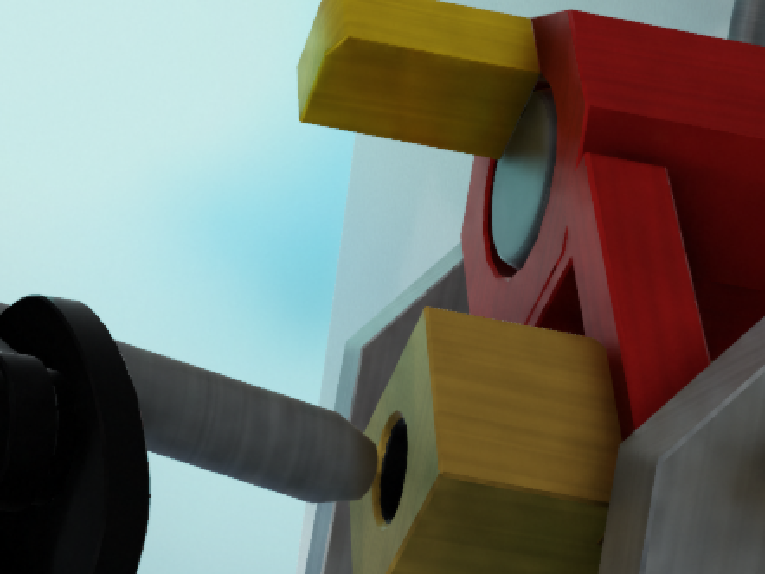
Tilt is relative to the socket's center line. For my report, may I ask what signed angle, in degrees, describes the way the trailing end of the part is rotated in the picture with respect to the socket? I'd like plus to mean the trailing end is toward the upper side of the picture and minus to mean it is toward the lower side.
+6°

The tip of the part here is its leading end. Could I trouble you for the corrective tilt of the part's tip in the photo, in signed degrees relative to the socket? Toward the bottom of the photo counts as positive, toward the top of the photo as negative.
-6°

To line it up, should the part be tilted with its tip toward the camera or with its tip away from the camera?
Tilt it 9° with its tip toward the camera.

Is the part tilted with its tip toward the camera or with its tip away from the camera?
It's tilted 9° with its tip away from the camera.

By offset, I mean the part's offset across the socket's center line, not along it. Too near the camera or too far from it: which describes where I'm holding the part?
Too near the camera.
